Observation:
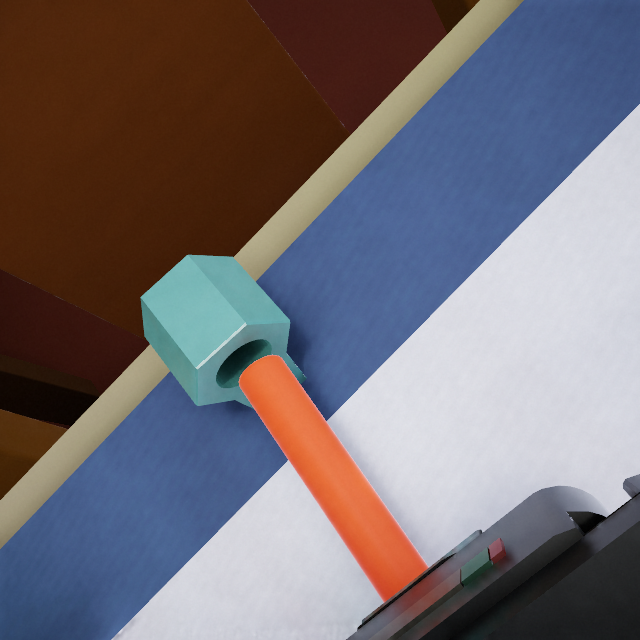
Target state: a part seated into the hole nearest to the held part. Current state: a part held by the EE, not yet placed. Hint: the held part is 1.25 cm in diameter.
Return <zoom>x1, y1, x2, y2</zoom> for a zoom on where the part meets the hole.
<zoom>180, 270, 420, 510</zoom>
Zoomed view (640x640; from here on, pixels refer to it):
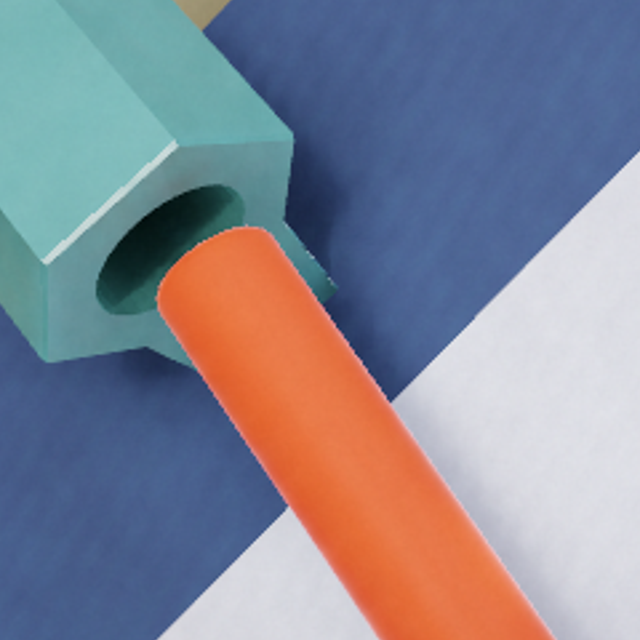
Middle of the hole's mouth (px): (171, 251)
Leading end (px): (210, 266)
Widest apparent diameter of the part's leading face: 135 px
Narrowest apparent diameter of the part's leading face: 56 px
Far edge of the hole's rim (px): (197, 282)
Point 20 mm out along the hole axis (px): (294, 400)
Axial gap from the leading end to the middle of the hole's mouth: 5.8 mm
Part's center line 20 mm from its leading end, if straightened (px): (339, 420)
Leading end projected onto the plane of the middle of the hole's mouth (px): (175, 224)

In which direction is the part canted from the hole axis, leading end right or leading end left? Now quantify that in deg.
4.8 degrees right

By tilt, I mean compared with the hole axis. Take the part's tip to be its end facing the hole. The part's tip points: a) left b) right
b

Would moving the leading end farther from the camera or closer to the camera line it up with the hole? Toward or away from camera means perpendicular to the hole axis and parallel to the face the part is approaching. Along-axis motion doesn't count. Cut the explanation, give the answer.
Farther

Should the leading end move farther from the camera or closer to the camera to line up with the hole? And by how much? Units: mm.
3.6 mm farther

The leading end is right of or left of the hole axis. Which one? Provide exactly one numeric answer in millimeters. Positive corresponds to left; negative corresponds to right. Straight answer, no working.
-1.9

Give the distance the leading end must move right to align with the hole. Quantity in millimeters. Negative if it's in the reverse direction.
-1.9

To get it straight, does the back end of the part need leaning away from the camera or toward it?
Toward the camera

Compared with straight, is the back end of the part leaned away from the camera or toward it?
Away from the camera
